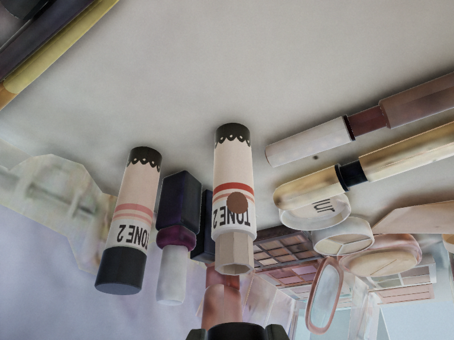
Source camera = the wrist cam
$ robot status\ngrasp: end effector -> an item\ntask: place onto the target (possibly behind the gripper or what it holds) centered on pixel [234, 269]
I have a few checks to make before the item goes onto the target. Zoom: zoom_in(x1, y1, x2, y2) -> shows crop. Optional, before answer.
zoom_in(160, 210, 290, 340)
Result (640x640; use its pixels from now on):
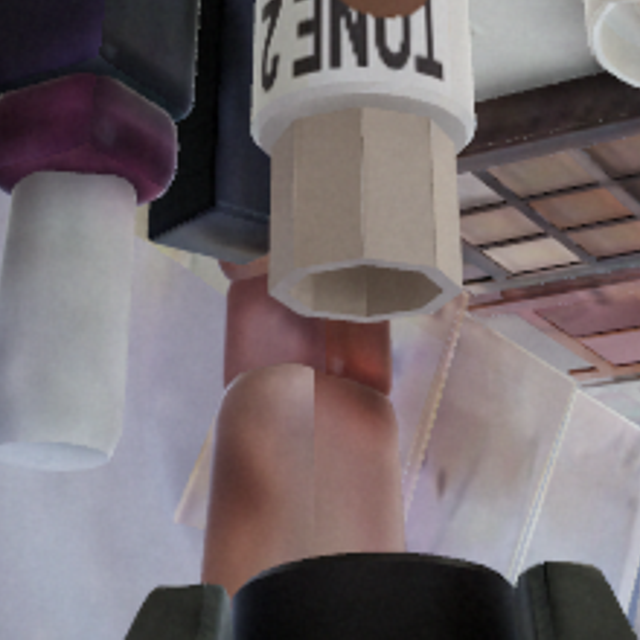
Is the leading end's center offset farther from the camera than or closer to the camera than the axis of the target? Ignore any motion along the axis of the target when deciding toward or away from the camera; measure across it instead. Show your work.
Leading end at x=375, y=592, target at x=365, y=292
Gap along the axis ≈ 21.6 mm
Pushed straight on, it lands at x=370, y=278
Its miss has a component of 13.3 px closer to the camera
Scale that way ≈ 4.27 px/mm
Offset = 13.3 / 4.27 = 3.1 mm
Answer: Closer
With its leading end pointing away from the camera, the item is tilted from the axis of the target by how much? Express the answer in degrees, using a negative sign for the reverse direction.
+6
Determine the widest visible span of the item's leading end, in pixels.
288
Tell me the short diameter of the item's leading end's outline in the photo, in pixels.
82
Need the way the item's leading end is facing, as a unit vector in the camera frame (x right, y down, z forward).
[-0.01, -0.73, 0.68]
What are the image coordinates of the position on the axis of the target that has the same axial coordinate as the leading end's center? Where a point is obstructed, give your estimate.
x=369, y=599
